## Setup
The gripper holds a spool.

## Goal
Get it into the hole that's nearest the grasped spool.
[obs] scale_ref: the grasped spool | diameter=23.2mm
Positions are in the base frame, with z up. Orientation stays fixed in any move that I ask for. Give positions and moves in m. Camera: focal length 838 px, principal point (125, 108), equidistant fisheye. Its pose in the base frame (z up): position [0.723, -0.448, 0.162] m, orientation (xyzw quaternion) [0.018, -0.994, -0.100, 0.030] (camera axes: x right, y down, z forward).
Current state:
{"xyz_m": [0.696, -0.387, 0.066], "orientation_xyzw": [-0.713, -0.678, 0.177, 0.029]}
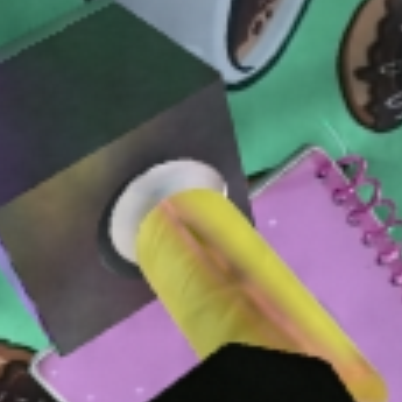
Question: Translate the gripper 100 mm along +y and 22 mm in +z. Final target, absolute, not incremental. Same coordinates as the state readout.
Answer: [0.696, -0.287, 0.088]
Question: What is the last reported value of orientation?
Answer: [-0.713, -0.678, 0.177, 0.029]
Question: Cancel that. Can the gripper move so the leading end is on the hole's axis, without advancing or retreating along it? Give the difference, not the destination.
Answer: [-0.002, 0.005, -0.003]
